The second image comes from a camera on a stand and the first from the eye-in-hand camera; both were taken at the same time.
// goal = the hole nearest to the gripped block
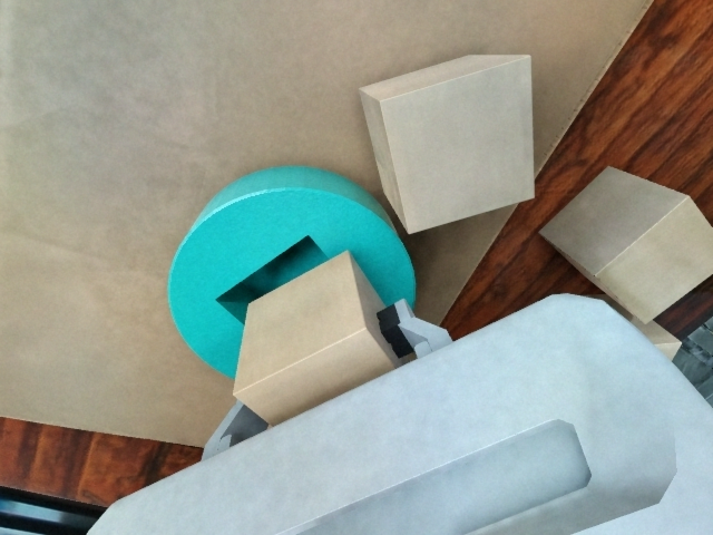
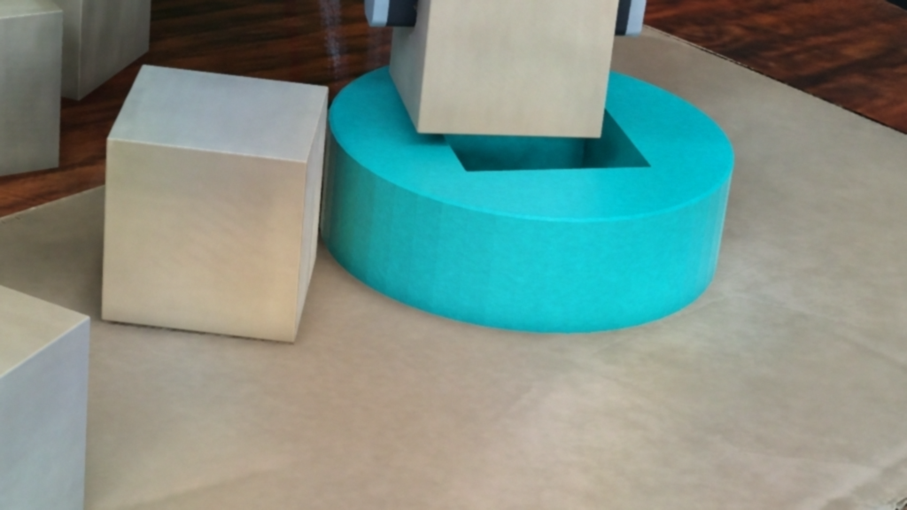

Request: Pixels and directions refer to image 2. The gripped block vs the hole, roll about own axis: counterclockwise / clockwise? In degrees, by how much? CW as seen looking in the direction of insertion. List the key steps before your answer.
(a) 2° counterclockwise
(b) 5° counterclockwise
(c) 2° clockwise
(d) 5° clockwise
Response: Across its leading end, its midline runs from (402, 102) to (580, 107)
Matched to the hole, that would run from (404, 105) to (577, 104)
So it's rolled about 5° clockwise
So: d

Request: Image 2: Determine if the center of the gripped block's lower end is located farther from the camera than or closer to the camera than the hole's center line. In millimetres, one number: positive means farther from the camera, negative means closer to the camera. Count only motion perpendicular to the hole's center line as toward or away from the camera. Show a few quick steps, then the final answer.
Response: Image 2: leading end at (491, 104), hole at (531, 129)
Image 1: leading end at (326, 313), hole at (297, 305)
Let g be the gap along the axis, d the offset away from image 2's camera, and s the offset to the right in image 2
s ≈ -14.0 mm
In image 2 it looks 6.6 mm out along the axis: 0.92 g + 0.4 d = 6.6
In image 1 it looks 3.9 mm out along the axis: 0.58 g + 0.76 d + 0.29 s = 3.9
Solving: g = 3.9 mm, d = 7.5 mm
So: 7.5

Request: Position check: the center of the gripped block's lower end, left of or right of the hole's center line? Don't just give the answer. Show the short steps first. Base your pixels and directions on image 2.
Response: Leading end at (491, 104), hole at (531, 129)
Gap along the axis ≈ 4.0 mm
Pushed straight in, it lands at (490, 116)
Its miss has a component of 42.6 px left
Scale that way ≈ 3.03 px/mm
Offset = 42.6 / 3.03 = 14.1 mm
So: Left

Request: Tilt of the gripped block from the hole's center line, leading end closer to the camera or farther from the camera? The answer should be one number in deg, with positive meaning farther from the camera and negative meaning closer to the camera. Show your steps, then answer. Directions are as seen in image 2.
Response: If it were straight, the gripped block would be seen about 67° from end-on
It's seen about 71° from end-on
Its rear end leans 71 - 67 = 4° farther from the camera, so its leading end points closer to the camera
So: -4

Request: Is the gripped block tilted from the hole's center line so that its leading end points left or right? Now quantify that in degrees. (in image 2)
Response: 0°

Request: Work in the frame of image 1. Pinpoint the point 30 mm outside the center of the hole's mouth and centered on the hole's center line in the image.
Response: (296, 341)

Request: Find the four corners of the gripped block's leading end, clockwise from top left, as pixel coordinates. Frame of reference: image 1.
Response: (247, 303), (348, 249), (396, 322), (308, 366)

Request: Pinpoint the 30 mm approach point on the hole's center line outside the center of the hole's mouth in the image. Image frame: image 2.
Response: (542, 45)

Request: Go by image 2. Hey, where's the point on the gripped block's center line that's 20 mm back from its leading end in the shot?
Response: (498, 47)

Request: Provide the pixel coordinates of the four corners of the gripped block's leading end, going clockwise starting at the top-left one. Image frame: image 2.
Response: (388, 72), (561, 78), (600, 138), (416, 133)

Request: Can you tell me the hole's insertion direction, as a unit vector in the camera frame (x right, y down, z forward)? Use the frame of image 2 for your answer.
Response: [-0.10, 0.89, 0.45]

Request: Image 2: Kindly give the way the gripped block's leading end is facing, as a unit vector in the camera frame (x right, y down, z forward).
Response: [-0.10, 0.92, 0.39]

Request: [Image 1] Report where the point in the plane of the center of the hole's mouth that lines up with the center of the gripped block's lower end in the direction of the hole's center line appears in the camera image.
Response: (325, 309)

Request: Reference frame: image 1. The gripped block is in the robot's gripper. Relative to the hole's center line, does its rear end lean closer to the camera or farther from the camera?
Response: Farther

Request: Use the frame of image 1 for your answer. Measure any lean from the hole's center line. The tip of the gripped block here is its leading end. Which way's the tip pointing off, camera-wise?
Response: Toward the camera.
